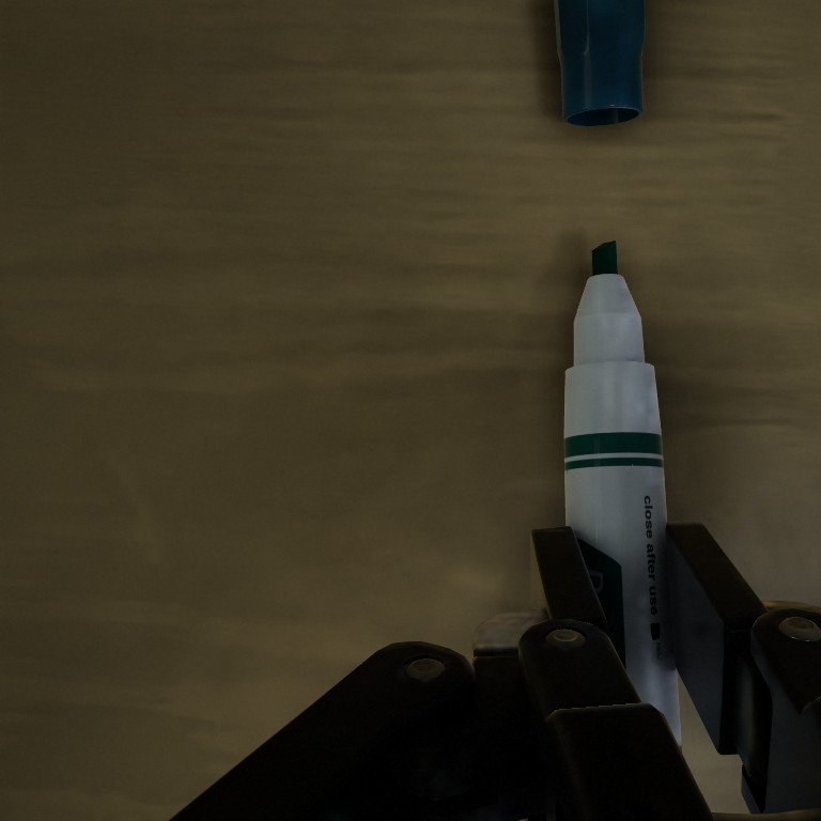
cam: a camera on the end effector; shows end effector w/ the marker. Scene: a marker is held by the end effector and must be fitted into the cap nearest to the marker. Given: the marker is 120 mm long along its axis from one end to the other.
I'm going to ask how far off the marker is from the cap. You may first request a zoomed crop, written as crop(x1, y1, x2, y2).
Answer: crop(440, 20, 810, 390)
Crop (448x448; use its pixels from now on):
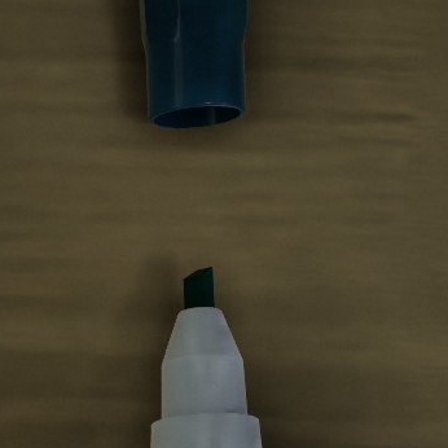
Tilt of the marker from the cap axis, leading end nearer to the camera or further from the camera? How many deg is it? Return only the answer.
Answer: 12° further
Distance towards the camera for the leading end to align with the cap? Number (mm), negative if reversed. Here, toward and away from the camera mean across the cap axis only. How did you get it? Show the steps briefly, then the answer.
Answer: Leading end at (200, 266), cap at (196, 117)
Gap along the axis ≈ 22.7 mm
Pushed straight in, it lands at (194, 115)
Its miss has a component of 2.4 px nearer to the camera
Scale that way ≈ 1.55 px/mm
Offset = 2.4 / 1.55 = 1.5 mm
Answer: -1.5
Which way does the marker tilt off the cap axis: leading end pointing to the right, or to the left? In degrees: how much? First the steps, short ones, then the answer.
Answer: Leading end at (200, 266)
20 mm back along its center line: (205, 394)
If it were straight, that would be at (205, 397)
The difference has a component of 0.8 px to the right
At about 6.75 px/mm, that's 0.8 / 6.75 = 0.1 mm
Its tail end leans asin(0.1 / 20) = 0° that way
Answer: 0°
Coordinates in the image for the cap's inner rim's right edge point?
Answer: (240, 112)
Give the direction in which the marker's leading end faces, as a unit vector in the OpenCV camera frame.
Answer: [-0.01, -0.99, 0.15]
